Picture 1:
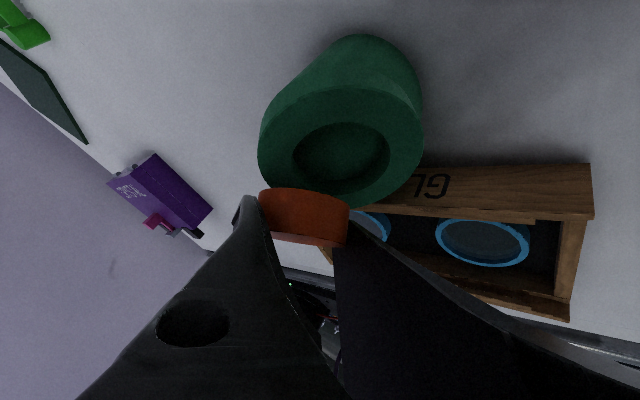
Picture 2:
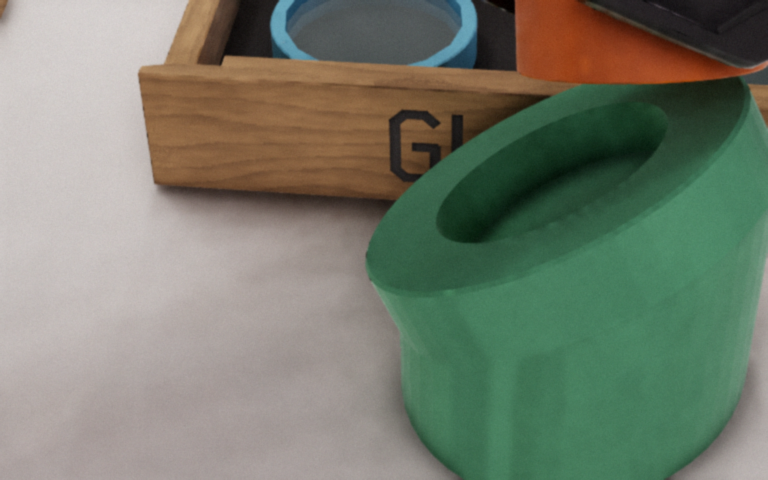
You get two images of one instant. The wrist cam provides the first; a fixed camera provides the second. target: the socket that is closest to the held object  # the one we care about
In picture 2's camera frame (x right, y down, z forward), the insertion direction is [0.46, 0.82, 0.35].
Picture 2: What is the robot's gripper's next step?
Tilt the held object's back end 25 deg left and 10 deg closer to the camera, pivoting on its leading end. Shift the held object 19 mm left and 1 mm farther from the camera. Then guide it straight in.
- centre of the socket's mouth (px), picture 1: [340, 163]
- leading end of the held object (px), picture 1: [304, 202]
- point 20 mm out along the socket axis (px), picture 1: [346, 205]
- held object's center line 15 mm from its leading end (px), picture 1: [298, 239]
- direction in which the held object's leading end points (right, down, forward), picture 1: [0.15, -0.96, 0.25]
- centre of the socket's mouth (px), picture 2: [549, 170]
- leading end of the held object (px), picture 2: [641, 67]
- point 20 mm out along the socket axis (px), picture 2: [491, 54]
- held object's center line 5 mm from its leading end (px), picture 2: [641, 32]
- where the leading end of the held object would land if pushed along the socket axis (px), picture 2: [665, 117]
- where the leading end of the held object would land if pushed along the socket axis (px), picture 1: [304, 185]

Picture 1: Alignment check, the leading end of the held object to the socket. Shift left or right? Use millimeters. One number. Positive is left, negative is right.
-15

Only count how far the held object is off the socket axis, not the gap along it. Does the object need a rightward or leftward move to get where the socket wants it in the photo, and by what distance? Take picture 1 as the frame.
Rightward, 15 mm

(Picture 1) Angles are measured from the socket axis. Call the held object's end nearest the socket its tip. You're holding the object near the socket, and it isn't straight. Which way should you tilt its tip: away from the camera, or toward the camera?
away

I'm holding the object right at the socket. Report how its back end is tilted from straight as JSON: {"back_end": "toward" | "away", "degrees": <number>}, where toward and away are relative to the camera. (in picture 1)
{"back_end": "away", "degrees": 23}
